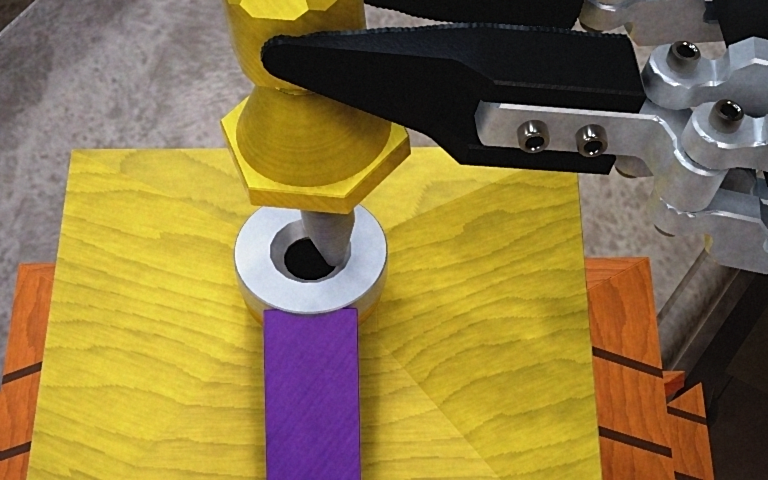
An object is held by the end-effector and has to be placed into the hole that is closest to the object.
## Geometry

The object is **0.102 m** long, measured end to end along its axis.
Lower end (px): (335, 259)
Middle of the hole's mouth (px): (310, 250)
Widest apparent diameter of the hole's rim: 75 px
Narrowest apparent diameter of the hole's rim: 59 px
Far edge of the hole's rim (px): (308, 220)
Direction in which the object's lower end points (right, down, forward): [0.08, 0.62, 0.78]

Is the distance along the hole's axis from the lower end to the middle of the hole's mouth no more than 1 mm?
Yes
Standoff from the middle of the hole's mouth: 0.7 mm
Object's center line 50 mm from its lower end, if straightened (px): (326, 83)
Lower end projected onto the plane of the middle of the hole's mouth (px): (335, 261)

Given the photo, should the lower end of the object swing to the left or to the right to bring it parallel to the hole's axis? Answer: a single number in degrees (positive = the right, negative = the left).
-4

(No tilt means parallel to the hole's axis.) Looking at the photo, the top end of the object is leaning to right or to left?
left

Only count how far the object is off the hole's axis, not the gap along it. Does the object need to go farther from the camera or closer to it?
Farther from the camera, by 3.0 mm.

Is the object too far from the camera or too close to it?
Too close to the camera, by 3.0 mm.

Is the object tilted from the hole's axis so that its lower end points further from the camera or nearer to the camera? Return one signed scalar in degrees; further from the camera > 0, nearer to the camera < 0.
-1

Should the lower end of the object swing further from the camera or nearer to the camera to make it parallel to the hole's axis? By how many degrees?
Further, 1°
